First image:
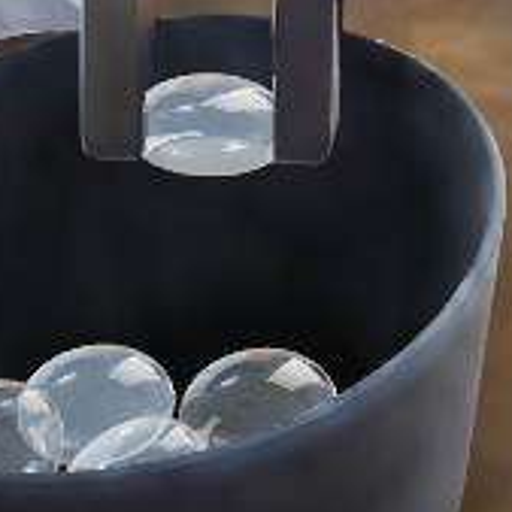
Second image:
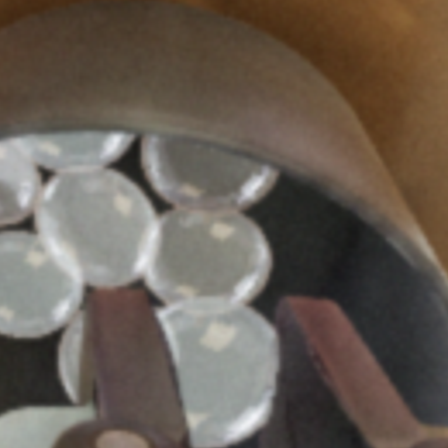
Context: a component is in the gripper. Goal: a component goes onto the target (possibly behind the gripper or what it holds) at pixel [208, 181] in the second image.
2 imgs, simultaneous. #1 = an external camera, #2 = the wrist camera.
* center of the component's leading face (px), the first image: (209, 155)
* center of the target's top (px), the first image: (251, 373)
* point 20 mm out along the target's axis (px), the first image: (224, 240)
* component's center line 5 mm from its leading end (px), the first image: (209, 114)
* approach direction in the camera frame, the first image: [0.11, 0.80, 0.59]
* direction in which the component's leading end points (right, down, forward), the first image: [-0.04, 0.93, 0.36]
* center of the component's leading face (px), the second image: (198, 357)
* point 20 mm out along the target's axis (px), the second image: (202, 282)
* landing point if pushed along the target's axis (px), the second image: (210, 182)
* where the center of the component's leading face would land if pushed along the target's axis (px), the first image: (252, 374)

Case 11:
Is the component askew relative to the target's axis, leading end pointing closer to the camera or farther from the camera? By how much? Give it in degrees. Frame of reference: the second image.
farther, 15°

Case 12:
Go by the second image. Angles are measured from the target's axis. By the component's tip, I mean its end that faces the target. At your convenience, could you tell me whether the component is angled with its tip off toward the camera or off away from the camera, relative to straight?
Away

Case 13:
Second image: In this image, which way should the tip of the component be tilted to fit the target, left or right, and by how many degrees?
Right, 10 degrees

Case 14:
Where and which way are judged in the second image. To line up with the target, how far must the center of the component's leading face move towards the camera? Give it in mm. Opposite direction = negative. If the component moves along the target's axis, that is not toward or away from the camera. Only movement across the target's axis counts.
0.2
